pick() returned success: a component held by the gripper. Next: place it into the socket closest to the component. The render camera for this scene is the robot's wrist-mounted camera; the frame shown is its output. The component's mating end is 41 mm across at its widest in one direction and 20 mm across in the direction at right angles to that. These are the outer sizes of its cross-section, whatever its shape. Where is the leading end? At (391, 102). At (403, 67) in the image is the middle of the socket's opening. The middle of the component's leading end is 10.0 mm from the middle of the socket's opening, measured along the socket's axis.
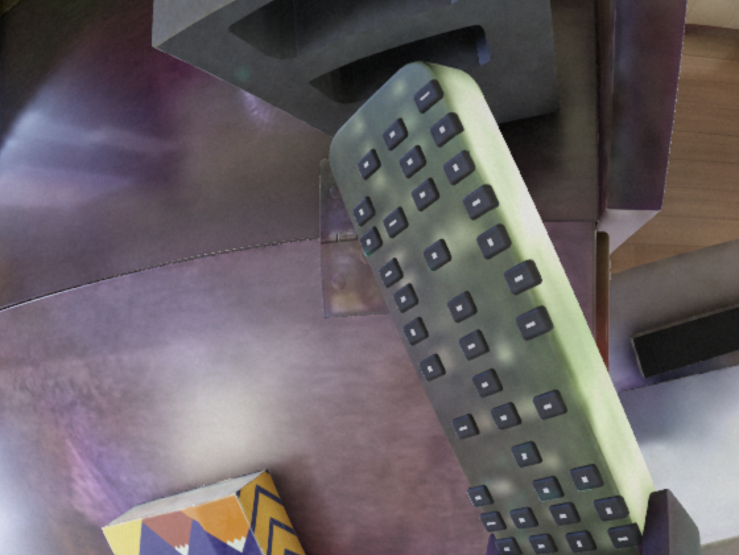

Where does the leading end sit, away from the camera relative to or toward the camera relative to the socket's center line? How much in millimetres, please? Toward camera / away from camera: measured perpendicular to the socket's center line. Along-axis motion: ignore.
1.0 mm toward

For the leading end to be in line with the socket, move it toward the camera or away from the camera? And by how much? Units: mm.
1.0 mm away

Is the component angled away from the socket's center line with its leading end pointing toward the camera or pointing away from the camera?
Away

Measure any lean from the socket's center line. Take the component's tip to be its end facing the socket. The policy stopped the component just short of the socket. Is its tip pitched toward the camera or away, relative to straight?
Its tip is pitched away from the camera.

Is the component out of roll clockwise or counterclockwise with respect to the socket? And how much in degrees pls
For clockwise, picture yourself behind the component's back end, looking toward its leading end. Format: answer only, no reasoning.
28 degrees counterclockwise

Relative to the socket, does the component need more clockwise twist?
Yes.

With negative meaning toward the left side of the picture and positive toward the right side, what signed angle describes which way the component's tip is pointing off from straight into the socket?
-12°
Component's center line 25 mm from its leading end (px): (426, 182)
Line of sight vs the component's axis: 61 degrees
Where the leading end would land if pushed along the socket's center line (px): (386, 69)
